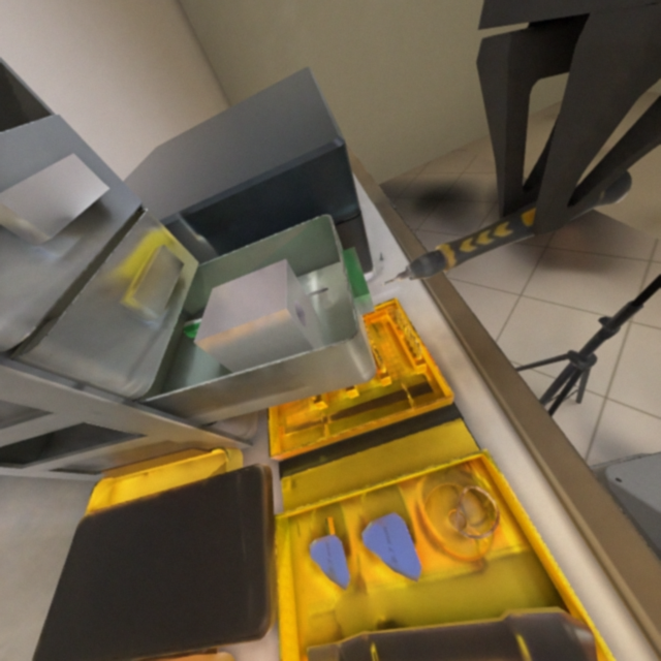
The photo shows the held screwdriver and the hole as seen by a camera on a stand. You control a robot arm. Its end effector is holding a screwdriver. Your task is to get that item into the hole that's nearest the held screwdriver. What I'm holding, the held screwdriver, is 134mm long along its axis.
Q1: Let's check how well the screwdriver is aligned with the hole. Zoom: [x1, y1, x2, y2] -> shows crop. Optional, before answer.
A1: [260, 180, 510, 430]
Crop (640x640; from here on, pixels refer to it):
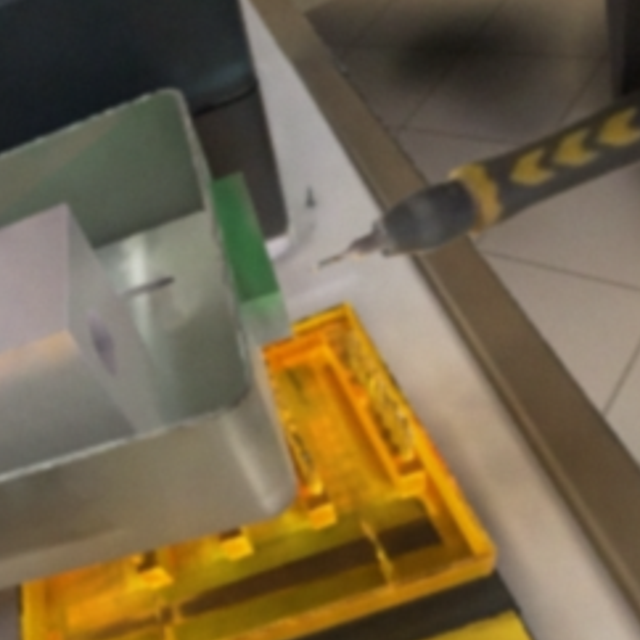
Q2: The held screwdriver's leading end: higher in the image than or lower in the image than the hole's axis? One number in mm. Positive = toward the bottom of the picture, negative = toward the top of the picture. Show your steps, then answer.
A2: Leading end at (310, 269), hole at (104, 343)
Gap along the axis ≈ 50.2 mm
Pushed straight in, it lands at (104, 343)
Its miss has a component of 0.3 px toward the bottom of the picture
Scale that way ≈ 4.26 px/mm
Offset = 0.3 / 4.26 = 0.1 mm
=> 0.1
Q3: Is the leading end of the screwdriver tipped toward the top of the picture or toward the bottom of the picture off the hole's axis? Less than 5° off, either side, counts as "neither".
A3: neither
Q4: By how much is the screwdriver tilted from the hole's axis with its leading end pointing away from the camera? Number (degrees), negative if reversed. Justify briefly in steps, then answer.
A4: If it were straight, the screwdriver would be seen about 96° from end-on
It's seen about 103° from end-on
Its tail end leans 103 - 96 = 7° further from the camera, so its leading end points nearer to the camera
=> -7
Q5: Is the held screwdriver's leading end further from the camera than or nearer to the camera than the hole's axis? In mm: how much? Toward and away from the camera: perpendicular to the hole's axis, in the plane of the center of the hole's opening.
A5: Hard to tell from this view: somewhere between 9.0 mm nearer and 2.0 mm further. I'd look again from closer, or from another side.
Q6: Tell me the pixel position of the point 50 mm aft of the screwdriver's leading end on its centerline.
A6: (522, 179)
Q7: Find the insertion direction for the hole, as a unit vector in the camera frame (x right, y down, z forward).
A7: [-0.94, 0.32, 0.16]
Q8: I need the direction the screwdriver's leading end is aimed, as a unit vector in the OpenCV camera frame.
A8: [-0.92, 0.39, 0.05]
